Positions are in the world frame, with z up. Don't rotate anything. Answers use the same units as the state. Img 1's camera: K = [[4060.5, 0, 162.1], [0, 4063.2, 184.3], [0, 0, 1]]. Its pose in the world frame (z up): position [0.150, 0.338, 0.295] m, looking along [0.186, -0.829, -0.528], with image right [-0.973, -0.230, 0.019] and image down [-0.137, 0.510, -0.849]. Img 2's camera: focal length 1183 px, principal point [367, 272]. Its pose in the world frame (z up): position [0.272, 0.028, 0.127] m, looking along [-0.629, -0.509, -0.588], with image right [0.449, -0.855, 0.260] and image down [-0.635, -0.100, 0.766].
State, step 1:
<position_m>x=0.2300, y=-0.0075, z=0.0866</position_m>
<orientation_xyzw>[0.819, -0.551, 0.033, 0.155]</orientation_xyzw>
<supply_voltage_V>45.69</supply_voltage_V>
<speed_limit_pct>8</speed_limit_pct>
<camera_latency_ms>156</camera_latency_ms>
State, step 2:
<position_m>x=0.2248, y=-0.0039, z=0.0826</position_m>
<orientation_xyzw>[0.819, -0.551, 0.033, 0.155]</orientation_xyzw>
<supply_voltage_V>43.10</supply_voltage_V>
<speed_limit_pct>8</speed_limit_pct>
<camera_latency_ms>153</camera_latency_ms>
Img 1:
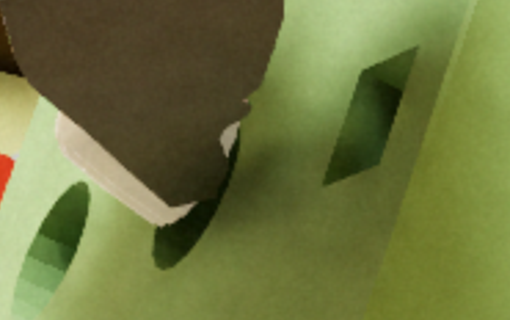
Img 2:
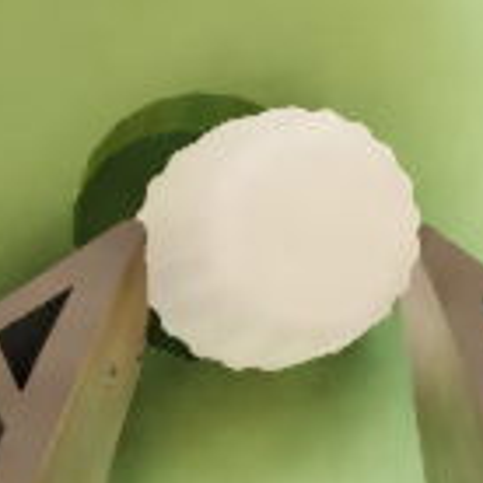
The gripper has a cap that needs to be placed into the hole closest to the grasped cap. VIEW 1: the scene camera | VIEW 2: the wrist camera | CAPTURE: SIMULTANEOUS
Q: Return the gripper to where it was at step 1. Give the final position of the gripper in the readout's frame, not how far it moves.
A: x=0.2300, y=-0.0075, z=0.0866
